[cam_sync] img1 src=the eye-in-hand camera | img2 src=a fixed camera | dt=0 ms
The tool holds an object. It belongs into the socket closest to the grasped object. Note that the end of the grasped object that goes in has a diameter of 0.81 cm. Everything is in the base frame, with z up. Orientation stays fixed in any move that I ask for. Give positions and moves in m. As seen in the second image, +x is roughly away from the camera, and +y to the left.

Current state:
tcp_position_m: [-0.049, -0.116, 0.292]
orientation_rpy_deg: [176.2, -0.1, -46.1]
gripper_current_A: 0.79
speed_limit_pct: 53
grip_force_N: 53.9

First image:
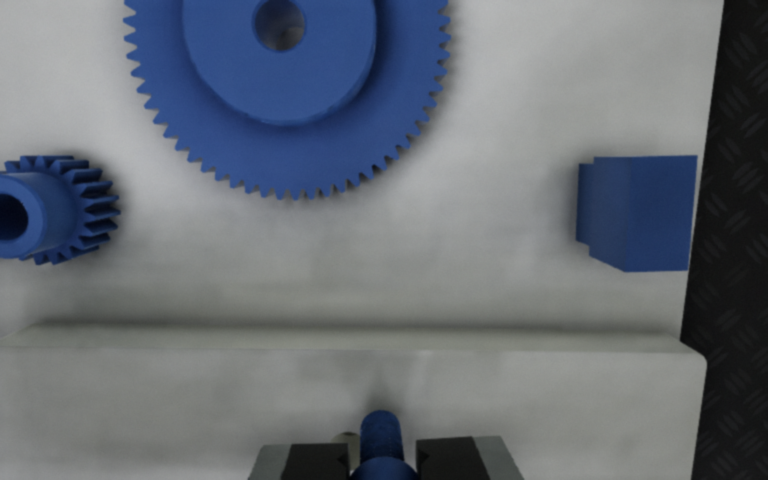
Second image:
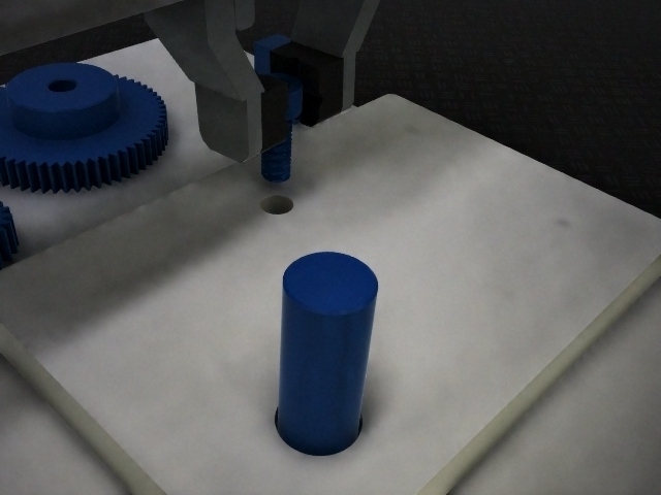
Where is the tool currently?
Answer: [-0.049, -0.116, 0.292]
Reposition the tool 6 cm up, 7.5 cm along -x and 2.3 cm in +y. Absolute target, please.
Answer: [-0.124, -0.093, 0.352]
